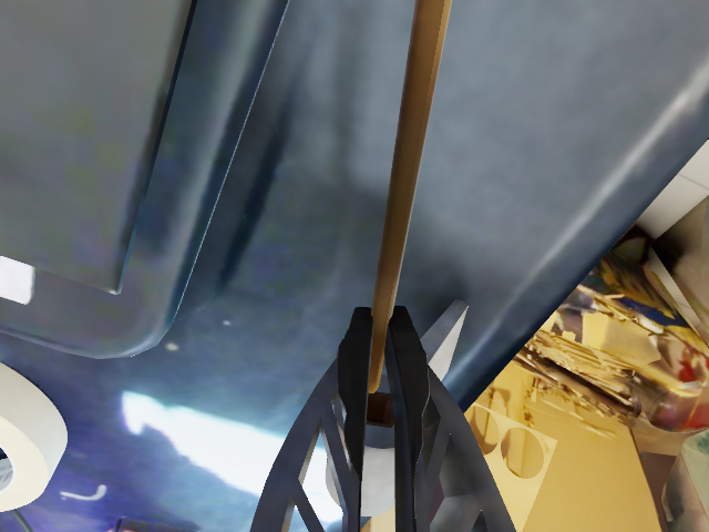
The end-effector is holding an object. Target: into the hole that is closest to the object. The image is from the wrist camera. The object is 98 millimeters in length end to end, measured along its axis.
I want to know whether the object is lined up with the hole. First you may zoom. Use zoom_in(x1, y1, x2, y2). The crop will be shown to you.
zoom_in(270, 260, 470, 460)
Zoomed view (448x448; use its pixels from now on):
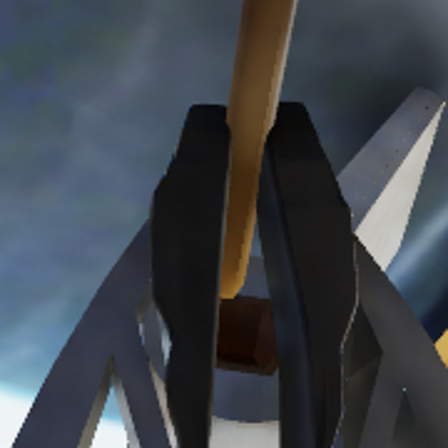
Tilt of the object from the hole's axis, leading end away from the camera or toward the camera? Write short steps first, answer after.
Leading end at (223, 281)
30 mm back along its center line: (249, 122)
If it were straight, that would be at (256, 94)
The difference has a component of 27.4 px toward the camera
At about 6.66 px/mm, that's 27.4 / 6.66 = 4.1 mm
Its tail end leans asin(4.1 / 30) = 8° that way, so its leading end points away from the camera
Final answer: away
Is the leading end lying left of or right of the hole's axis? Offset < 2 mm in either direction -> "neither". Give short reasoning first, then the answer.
Leading end at (223, 281), hole at (242, 332)
Gap along the axis ≈ 8.0 mm
Pushed straight in, it lands at (216, 323)
Its miss has a component of 27.9 px left
Scale that way ≈ 8.22 px/mm
Offset = 27.9 / 8.22 = 3.4 mm
Final answer: left
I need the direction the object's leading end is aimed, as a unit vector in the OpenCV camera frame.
[-0.07, 0.69, 0.72]
